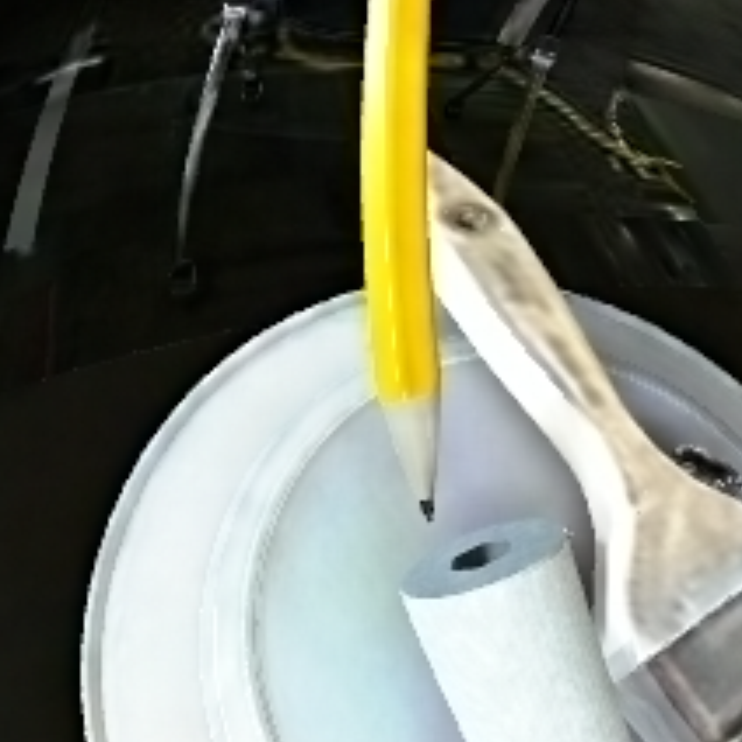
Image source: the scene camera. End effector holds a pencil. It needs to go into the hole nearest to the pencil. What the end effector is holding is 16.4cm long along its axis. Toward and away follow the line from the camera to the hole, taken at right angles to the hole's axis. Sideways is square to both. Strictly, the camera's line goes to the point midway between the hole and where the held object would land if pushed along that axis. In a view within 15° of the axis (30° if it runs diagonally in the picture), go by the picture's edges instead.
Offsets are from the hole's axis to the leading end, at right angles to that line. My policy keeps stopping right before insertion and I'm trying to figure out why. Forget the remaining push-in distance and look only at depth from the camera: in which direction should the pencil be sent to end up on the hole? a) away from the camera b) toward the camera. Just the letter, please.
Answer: a
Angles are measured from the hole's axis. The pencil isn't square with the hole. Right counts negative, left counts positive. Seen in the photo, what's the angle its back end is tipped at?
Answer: -9°
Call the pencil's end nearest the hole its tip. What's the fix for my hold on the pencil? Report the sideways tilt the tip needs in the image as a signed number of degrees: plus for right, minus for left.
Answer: 9°
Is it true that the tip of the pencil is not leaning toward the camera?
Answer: No
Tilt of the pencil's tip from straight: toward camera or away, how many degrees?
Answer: Toward, 5°
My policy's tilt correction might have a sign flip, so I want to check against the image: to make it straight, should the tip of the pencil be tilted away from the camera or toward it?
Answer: The tip should be tilted away from the camera.
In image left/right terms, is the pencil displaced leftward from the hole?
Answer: Yes
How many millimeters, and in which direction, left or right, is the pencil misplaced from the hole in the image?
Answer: 4.3 mm, left
